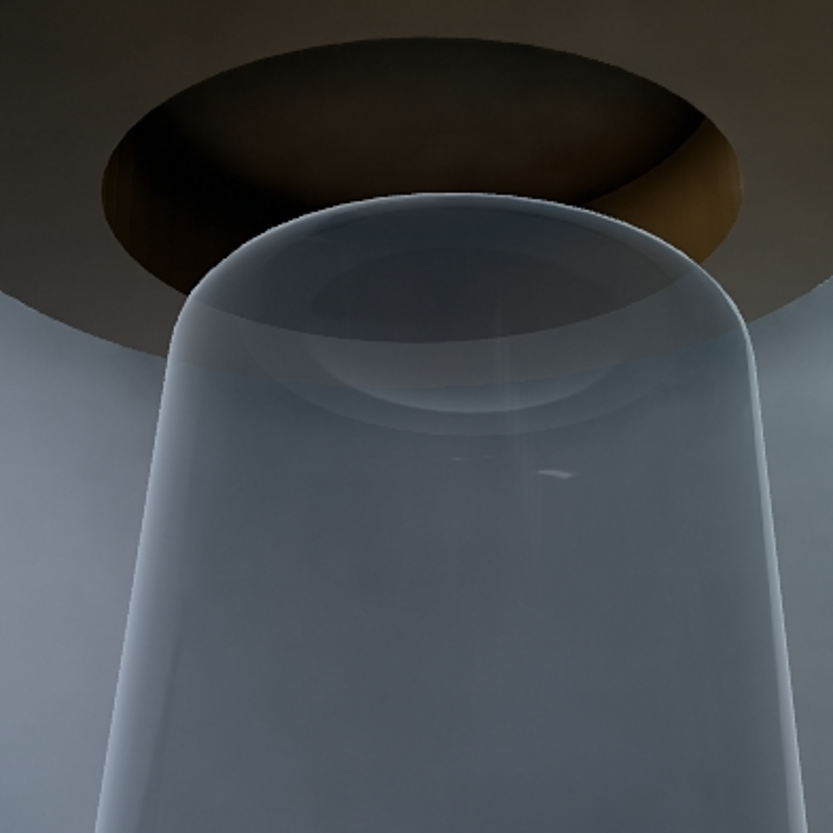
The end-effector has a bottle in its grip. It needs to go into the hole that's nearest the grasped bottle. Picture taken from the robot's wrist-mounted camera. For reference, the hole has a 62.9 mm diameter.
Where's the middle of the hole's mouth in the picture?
[431, 228]

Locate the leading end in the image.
[466, 340]

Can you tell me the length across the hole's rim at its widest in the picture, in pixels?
640

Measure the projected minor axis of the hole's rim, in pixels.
304

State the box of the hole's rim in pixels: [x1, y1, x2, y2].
[103, 38, 742, 342]

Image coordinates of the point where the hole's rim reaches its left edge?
[114, 236]

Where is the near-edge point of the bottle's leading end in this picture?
[467, 179]

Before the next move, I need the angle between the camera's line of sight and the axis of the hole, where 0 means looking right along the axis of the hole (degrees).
63

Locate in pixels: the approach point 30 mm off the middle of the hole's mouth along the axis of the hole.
[440, 515]

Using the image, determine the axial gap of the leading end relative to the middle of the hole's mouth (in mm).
7.1

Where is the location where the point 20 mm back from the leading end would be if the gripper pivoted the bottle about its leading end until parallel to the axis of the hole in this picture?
[474, 516]

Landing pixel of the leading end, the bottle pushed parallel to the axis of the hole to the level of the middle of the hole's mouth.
[464, 282]

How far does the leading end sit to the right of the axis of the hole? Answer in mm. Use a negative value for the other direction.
3.3

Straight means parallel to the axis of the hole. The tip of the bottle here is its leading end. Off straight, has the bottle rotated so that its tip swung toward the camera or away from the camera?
Away from the camera

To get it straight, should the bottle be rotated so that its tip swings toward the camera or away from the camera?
Toward the camera

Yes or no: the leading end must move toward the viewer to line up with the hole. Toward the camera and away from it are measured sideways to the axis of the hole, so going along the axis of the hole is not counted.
Yes

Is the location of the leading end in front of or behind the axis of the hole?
Behind

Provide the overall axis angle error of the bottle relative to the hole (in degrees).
9
